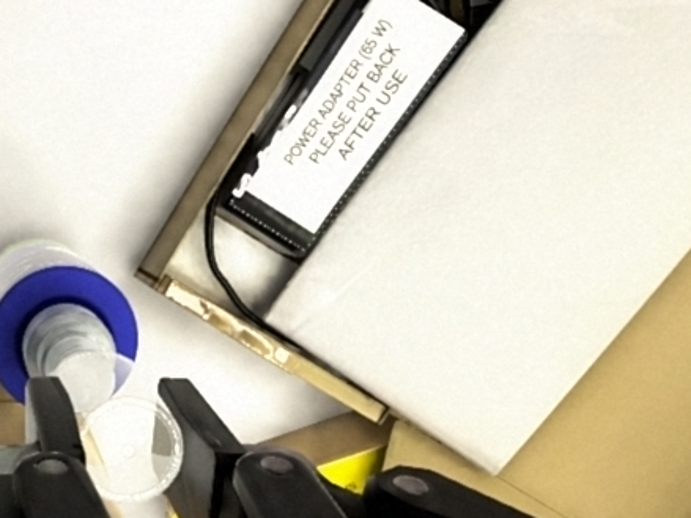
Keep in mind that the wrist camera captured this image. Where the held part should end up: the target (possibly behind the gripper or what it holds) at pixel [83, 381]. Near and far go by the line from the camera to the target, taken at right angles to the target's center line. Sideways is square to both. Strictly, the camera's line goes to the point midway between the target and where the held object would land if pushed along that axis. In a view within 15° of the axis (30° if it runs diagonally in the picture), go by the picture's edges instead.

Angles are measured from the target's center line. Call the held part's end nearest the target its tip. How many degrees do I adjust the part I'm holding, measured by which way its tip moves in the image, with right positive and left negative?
3°
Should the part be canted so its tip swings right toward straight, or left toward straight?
Right
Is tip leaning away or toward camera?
away
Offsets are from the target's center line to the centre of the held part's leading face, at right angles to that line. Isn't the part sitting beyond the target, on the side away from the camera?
No
